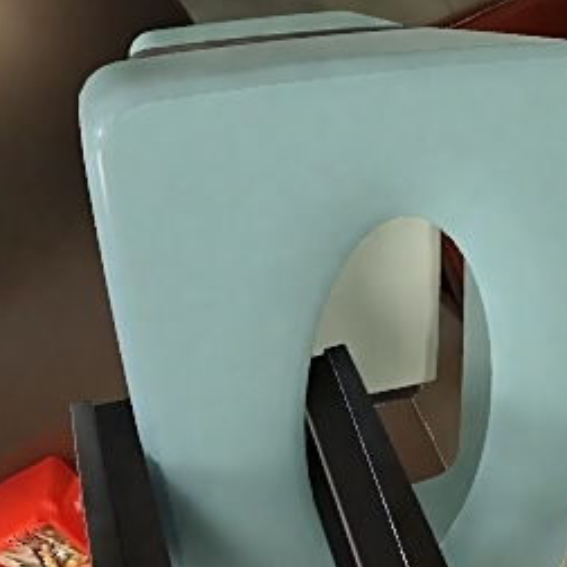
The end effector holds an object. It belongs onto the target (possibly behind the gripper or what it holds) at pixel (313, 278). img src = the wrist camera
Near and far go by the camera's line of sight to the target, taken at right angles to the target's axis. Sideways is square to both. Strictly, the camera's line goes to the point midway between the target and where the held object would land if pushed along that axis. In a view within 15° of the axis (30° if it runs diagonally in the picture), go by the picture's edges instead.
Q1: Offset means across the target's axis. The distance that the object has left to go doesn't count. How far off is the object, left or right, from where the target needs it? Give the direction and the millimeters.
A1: 6.5 mm left
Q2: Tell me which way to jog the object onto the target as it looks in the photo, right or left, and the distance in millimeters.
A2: Right, 6.5 millimeters
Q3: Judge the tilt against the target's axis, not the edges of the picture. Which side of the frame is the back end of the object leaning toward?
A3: Right
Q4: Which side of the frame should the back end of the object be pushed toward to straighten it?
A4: Left
